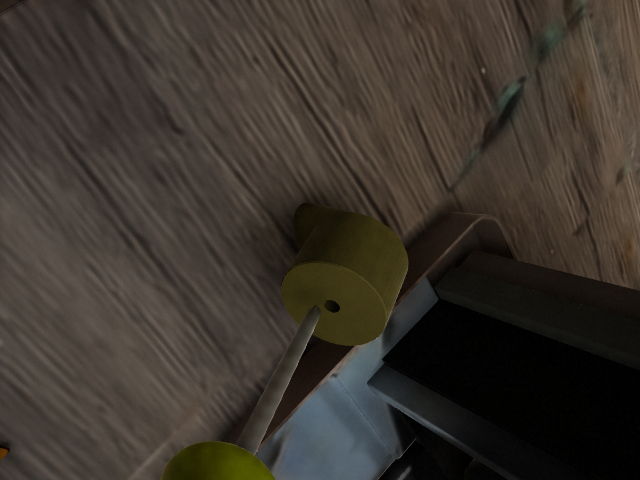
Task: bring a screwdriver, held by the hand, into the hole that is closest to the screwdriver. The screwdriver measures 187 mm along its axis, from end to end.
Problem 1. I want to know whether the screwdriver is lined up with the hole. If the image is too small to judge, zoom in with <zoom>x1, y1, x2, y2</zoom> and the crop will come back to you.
<zoom>270, 260, 400, 390</zoom>
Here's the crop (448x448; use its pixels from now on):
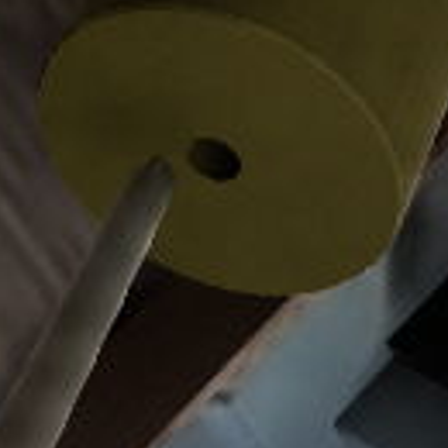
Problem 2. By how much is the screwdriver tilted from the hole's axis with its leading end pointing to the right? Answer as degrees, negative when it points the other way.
-1
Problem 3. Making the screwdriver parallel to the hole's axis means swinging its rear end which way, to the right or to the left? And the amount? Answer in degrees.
left, 1°
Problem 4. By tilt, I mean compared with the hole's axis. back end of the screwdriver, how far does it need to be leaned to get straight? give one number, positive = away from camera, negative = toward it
+26°
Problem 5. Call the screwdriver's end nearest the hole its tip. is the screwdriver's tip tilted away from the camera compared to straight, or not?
yes
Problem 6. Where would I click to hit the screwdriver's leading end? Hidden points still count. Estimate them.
[162, 161]
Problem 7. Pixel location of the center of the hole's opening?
[213, 159]
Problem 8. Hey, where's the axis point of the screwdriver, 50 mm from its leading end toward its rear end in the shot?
[48, 390]
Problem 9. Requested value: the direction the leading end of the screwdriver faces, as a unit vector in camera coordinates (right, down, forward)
[0.18, -0.26, 0.95]
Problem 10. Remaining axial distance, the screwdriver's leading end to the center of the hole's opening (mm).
3 mm
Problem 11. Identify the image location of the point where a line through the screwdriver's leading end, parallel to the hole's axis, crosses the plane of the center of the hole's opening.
[174, 139]
